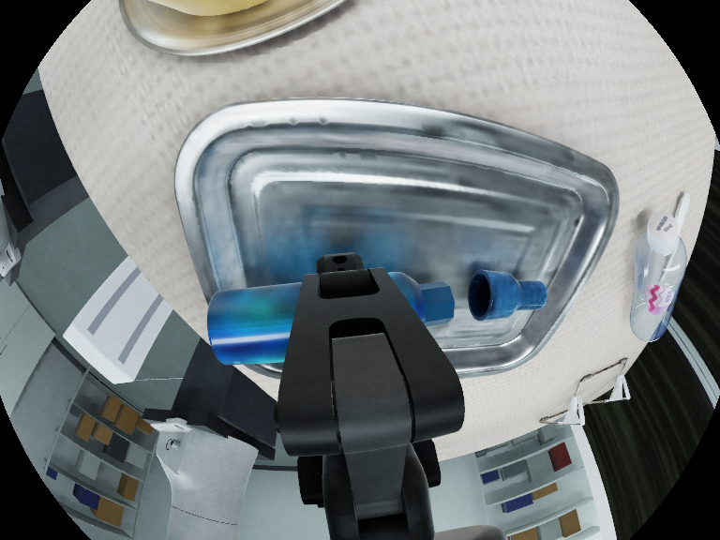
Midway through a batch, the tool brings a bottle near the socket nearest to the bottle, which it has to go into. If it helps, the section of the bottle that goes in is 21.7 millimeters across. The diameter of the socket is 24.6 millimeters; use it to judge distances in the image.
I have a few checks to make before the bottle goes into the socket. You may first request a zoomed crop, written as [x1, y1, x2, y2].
[400, 250, 520, 370]
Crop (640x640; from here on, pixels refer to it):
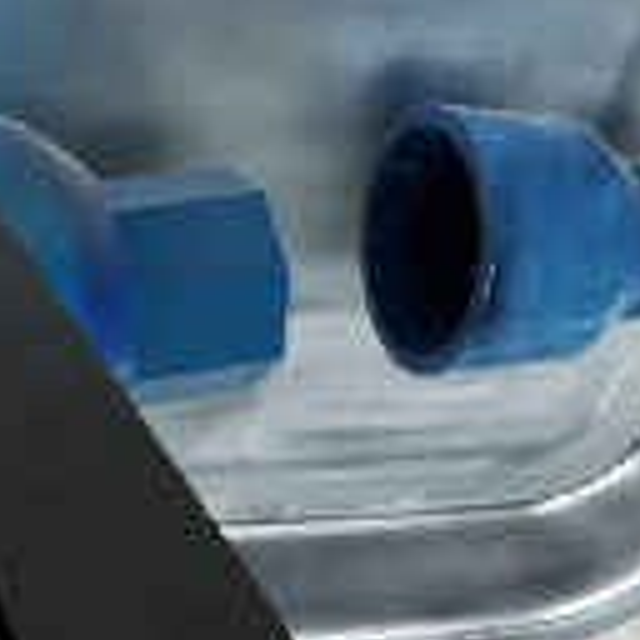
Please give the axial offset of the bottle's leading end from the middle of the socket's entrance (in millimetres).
19.2 mm
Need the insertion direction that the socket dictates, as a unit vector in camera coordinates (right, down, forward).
[1.00, 0.04, 0.06]
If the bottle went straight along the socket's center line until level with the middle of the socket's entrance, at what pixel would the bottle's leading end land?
[400, 275]
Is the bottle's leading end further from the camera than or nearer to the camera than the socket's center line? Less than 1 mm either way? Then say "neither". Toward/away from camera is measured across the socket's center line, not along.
further
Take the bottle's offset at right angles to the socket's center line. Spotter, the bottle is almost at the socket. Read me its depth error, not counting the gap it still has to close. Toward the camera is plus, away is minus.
-4.3 mm
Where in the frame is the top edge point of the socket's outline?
[419, 123]
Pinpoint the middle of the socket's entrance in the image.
[419, 241]
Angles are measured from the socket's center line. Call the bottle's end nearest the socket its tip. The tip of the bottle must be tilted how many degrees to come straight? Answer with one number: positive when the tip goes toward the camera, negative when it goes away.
+3°
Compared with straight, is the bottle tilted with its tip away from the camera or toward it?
It's tilted with its tip away from the camera.
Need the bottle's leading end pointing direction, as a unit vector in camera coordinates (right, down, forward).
[0.99, -0.11, 0.13]
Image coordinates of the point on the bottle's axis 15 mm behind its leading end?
[108, 297]
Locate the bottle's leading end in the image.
[240, 276]
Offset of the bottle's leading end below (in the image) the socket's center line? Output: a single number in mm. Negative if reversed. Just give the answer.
3.7
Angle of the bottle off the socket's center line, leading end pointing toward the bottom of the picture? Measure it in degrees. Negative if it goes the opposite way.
-9
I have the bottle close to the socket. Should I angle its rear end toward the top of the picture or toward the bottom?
Top
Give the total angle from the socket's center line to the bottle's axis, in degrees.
9 deg
